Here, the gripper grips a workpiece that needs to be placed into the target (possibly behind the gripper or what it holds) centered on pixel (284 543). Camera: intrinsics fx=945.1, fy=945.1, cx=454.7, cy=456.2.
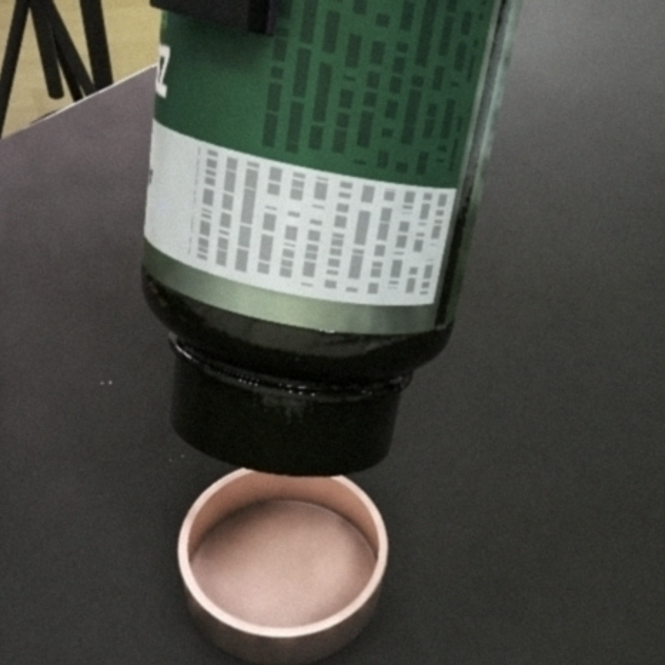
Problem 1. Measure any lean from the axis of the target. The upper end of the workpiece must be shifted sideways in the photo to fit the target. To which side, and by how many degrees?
Left, 8°
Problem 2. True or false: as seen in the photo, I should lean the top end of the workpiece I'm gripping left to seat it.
True
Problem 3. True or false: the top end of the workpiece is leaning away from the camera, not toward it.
True
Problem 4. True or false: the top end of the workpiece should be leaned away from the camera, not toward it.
False
